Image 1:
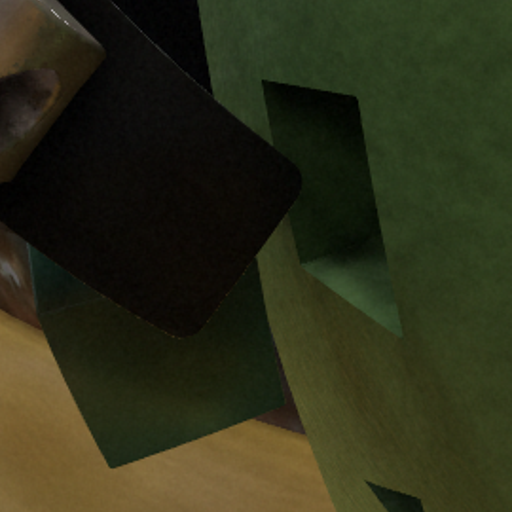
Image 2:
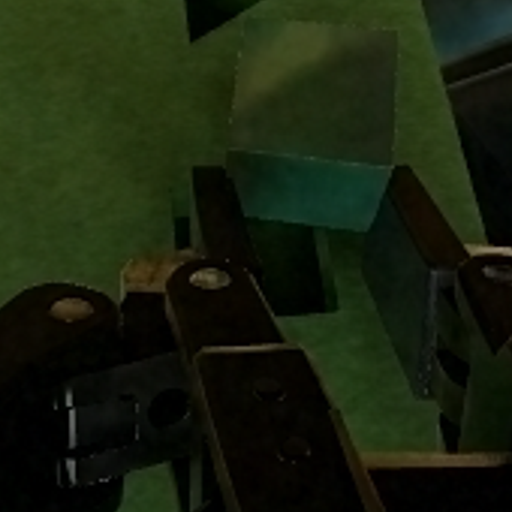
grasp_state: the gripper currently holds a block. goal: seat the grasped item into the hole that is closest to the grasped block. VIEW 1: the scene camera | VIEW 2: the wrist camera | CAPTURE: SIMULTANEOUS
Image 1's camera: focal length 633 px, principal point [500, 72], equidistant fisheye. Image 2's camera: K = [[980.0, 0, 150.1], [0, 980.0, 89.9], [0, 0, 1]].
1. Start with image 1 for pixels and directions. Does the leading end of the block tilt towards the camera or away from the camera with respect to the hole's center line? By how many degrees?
0°
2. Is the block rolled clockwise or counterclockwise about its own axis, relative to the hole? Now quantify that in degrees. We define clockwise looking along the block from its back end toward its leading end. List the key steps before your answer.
Across its leading end, its midline runs from [220, 200] to [249, 349]
Matched to the hole, that would run from [213, 193] to [257, 360]
So it's rolled about 13° clockwise
So: clockwise, 13°
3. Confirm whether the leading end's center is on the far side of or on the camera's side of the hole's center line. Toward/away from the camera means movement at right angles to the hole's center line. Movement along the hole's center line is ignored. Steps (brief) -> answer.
Image 1: leading end at [234, 281], hole at [322, 199]
Image 2: leading end at [302, 159], hole at [251, 245]
Let g be the gap along the axis, d the offset away from image 1's camera, and s the offset downward in image 1
s ≈ 6.2 mm
In image 1 it looks 15.1 mm out along the axis: 0.93 g + 0.36 d - 0.02 s = 15.1
In image 2 it looks 8.3 mm across the axis (right is positive): 0.84 d - 0.54 s = 8.3
Solving: g = 11.0 mm, d = 13.9 mm
So: far side
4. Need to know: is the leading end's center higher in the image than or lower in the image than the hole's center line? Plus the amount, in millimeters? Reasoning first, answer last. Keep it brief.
Leading end at [234, 281], hole at [322, 199]
Gap along the axis ≈ 11.0 mm
Pushed straight in, it lands at [306, 256]
Its miss has a component of 48.1 px down in the image
Scale that way ≈ 7.71 px/mm
Offset = 48.1 / 7.71 = 6.2 mm
So: lower, 6.2 mm
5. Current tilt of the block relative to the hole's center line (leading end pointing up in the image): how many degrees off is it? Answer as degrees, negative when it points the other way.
-1
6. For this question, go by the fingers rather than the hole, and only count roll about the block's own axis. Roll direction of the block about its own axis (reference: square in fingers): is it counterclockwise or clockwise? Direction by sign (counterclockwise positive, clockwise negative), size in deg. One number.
-10
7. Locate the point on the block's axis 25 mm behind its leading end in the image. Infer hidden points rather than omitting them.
[59, 334]
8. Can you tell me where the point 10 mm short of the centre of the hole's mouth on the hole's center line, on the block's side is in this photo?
[246, 223]
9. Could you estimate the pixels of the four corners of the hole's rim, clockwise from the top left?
[261, 79], [357, 96], [404, 340], [300, 266]
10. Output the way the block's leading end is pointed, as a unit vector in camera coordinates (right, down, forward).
[0.75, -0.17, 0.64]
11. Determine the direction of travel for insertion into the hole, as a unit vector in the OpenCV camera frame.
[0.74, -0.20, 0.64]
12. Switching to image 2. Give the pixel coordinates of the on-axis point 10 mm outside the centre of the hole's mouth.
[252, 223]
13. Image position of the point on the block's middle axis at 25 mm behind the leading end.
[315, 88]
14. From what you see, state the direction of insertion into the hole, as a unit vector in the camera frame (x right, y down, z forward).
[0.06, 0.53, 0.85]
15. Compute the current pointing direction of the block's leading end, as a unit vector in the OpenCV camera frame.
[0.05, 0.51, 0.86]
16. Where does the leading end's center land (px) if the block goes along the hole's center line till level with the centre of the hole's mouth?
[298, 186]
